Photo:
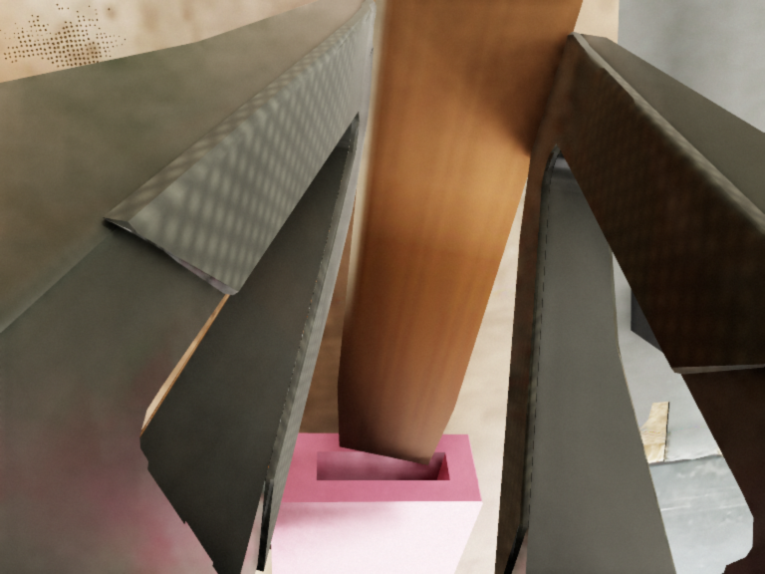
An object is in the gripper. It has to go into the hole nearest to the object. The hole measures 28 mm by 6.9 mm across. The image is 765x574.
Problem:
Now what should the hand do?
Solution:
Turn the object 13.1° counterclockwise, as seen from its tail end. Then push it straight in.
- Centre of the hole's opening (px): (383, 465)
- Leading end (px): (384, 453)
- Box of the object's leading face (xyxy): [338, 441, 429, 465]
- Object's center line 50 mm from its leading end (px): (419, 277)
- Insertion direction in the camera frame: [-0.11, 0.75, 0.65]
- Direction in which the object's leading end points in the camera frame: [-0.11, 0.73, 0.67]
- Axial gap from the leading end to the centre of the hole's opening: 0.21 cm
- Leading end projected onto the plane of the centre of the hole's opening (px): (383, 458)
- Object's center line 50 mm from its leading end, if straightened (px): (418, 272)
